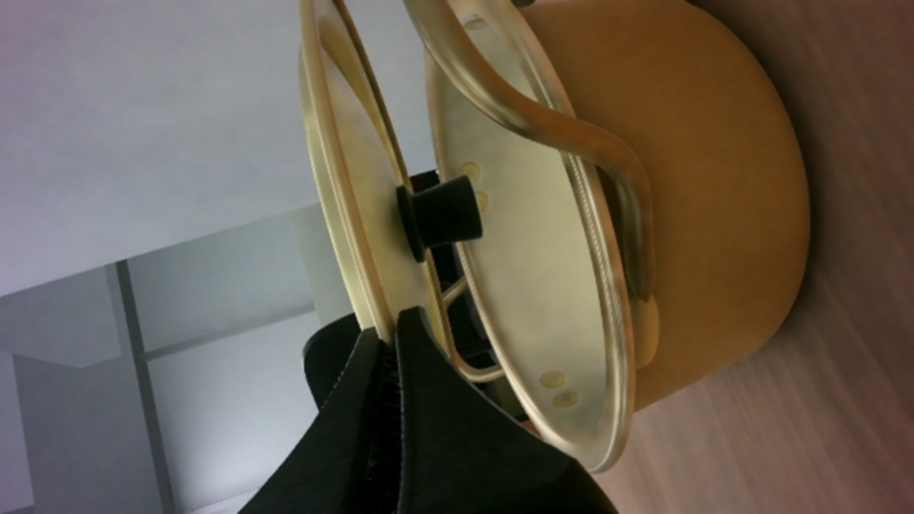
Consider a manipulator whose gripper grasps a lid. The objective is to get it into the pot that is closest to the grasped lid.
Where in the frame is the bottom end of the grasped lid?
[478, 203]

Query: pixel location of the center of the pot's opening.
[494, 233]

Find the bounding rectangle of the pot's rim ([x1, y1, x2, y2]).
[429, 5, 603, 449]

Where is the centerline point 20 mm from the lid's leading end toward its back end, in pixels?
[423, 219]

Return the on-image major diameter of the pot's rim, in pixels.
458

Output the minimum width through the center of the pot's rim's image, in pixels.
122

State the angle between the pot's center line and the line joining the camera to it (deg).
76

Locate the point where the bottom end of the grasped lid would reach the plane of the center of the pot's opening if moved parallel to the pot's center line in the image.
[486, 201]

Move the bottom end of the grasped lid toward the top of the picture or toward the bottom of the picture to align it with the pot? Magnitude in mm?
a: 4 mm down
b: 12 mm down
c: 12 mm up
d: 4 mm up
b

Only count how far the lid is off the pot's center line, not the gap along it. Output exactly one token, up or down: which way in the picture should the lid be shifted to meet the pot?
down

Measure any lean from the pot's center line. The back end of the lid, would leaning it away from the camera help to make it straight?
No

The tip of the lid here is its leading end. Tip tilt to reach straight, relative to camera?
11° away from the camera.
